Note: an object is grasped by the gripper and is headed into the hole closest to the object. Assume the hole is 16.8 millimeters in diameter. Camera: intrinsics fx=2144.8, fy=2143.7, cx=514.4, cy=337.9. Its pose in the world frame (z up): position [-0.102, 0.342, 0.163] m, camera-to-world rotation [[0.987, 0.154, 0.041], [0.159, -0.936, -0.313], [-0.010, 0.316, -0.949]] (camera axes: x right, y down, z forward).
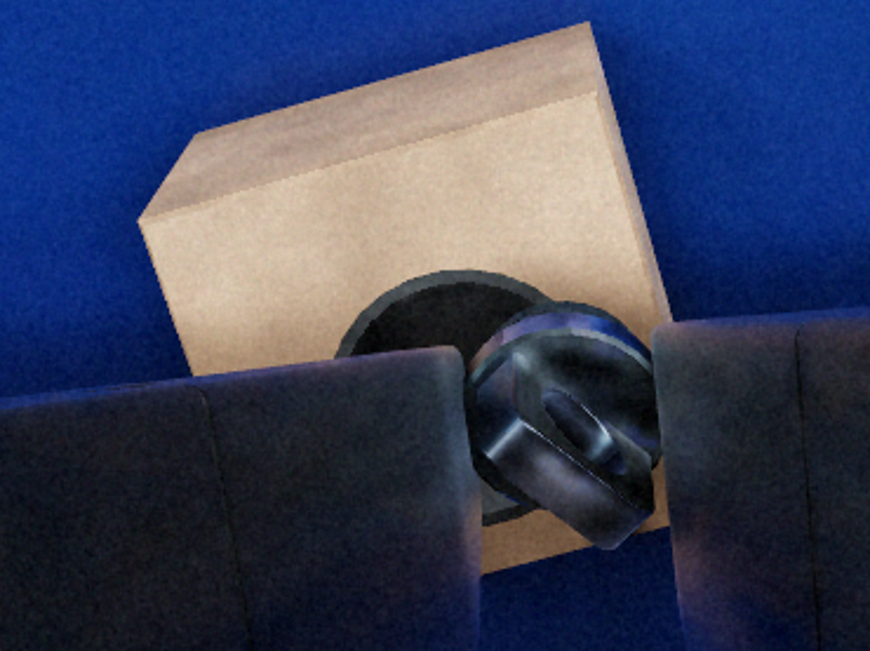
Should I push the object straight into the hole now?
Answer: Not yet. Tilt the object's tail end 9.7° to the near side, pivoting on its leading end. Shift the object 6.2 mm left and 6.8 mm to the far side. Then guide it straight in.
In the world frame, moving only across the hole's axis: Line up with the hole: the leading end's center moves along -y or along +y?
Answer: -y
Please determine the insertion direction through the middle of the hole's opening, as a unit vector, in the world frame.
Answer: [0.00, 0.00, -1.00]
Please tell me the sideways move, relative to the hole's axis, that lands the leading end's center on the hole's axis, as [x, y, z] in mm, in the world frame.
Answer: [-5.3, -7.5, 0.0]
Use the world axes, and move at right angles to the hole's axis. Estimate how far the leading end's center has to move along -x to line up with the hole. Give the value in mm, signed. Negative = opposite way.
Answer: +5.3
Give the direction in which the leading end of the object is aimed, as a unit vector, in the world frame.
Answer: [-0.03, 0.16, -0.99]
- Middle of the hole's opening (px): (465, 400)
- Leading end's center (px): (562, 372)
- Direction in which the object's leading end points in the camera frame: [0.00, -0.47, 0.88]
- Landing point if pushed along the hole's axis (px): (560, 309)
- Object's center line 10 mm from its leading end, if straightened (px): (564, 430)
